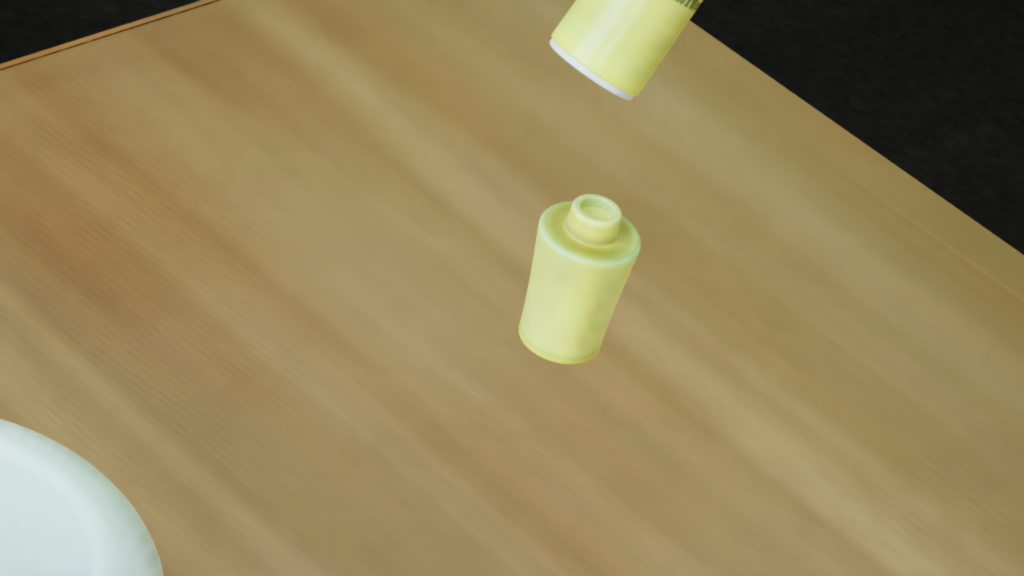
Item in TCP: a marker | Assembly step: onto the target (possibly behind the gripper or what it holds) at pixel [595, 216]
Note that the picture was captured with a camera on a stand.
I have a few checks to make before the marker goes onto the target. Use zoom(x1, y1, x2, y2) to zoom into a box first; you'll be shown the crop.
zoom(380, 0, 730, 350)
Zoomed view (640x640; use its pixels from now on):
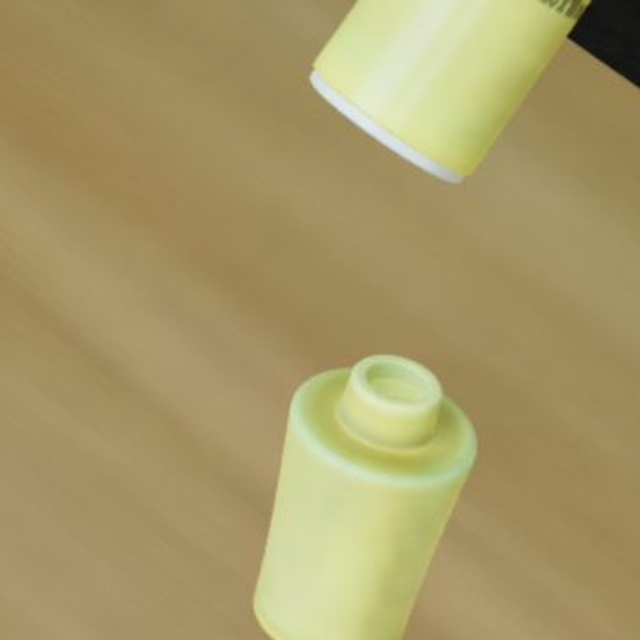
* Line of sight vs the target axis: 56°
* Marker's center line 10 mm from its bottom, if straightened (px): (408,43)
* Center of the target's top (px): (393,395)
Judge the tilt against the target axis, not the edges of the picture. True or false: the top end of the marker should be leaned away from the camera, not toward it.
False
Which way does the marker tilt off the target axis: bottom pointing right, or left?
Left
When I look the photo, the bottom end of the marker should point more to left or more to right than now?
right
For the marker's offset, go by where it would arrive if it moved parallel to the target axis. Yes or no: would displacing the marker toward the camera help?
Yes
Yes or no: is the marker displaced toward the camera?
No
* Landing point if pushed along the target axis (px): (323,341)
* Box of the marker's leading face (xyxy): [304, 75, 461, 187]
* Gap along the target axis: 24.9 mm
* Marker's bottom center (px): (383,131)
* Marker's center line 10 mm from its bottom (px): (443,45)
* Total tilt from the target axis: 30°
